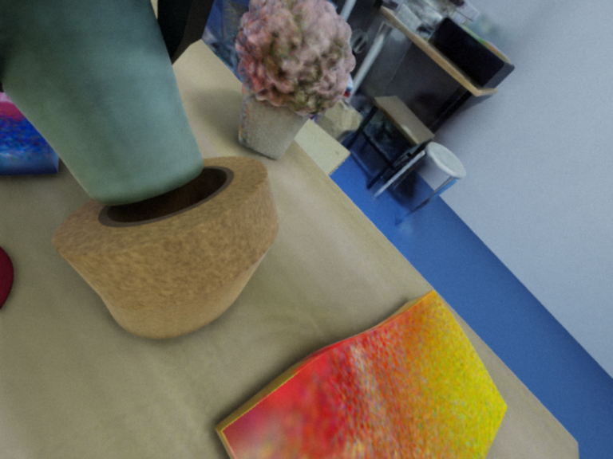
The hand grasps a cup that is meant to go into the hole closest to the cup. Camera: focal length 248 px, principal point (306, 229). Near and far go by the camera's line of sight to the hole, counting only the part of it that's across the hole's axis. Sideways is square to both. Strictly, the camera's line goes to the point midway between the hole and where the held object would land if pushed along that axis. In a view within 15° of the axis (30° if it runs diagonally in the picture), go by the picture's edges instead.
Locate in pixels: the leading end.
(155, 183)

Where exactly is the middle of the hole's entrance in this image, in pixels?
(171, 190)

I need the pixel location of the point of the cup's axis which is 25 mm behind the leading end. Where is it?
(134, 144)

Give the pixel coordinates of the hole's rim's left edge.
(107, 213)

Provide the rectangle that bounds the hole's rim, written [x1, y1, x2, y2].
[107, 168, 227, 222]

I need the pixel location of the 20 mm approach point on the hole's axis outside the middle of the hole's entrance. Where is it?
(155, 159)

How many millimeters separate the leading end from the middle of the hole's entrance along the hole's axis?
2.7 mm

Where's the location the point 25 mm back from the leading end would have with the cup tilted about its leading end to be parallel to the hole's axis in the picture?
(134, 145)

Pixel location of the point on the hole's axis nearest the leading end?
(169, 186)

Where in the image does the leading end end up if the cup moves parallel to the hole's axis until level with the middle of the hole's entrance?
(157, 187)

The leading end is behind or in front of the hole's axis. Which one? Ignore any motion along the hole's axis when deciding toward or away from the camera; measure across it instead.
Behind

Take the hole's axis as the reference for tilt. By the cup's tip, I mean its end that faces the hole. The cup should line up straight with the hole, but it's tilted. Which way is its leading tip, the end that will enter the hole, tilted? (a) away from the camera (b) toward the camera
b

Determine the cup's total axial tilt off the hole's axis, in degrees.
3
